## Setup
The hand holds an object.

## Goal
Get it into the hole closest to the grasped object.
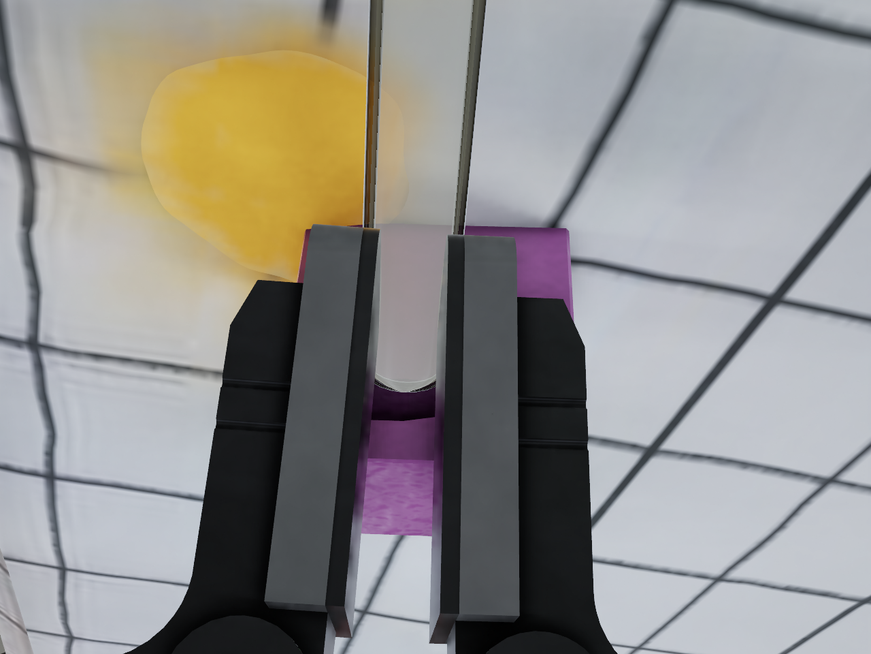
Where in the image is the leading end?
[403, 390]
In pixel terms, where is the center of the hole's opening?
[388, 399]
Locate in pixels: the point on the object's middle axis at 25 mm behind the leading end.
[412, 257]
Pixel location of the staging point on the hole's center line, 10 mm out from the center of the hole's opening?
[384, 352]
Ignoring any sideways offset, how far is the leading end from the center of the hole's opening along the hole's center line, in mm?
2.5 mm
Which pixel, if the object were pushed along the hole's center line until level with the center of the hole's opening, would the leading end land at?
[403, 401]
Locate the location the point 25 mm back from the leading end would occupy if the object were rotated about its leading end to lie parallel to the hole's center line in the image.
[396, 257]
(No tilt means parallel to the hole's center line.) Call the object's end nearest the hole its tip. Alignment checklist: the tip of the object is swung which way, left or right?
left
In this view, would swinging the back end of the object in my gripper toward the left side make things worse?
No
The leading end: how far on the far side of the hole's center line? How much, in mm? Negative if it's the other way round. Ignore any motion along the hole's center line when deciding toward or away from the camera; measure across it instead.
-0.6
